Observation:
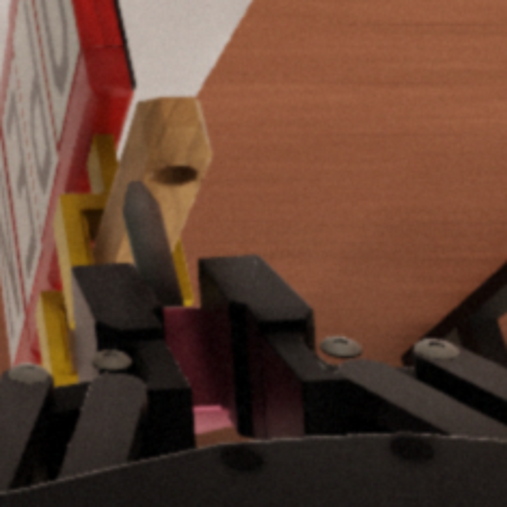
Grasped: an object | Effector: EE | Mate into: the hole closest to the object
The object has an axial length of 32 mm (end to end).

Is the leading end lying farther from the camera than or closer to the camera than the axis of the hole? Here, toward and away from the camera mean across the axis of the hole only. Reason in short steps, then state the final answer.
Leading end at x=134, y=182, hole at x=174, y=175
Gap along the axis ≈ 2.3 mm
Pushed straight in, it lands at x=131, y=167
Its miss has a component of 13.4 px closer to the camera
Scale that way ≈ 2.9 px/mm
Offset = 13.4 / 2.9 = 4.6 mm
Final answer: closer
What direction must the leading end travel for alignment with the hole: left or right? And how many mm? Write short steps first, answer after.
Leading end at x=134, y=182, hole at x=174, y=175
Gap along the axis ≈ 2.3 mm
Pushed straight in, it lands at x=131, y=167
Its miss has a component of 39.7 px left
Scale that way ≈ 7.11 px/mm
Offset = 39.7 / 7.11 = 5.6 mm
Final answer: right, 5.6 mm
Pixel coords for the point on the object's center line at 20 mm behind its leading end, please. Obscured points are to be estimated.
x=169, y=327
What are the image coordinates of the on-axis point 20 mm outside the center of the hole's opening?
x=205, y=314
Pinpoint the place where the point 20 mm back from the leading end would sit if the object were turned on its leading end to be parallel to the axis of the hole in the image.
x=163, y=325
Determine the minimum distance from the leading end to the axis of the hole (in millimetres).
7.2 mm
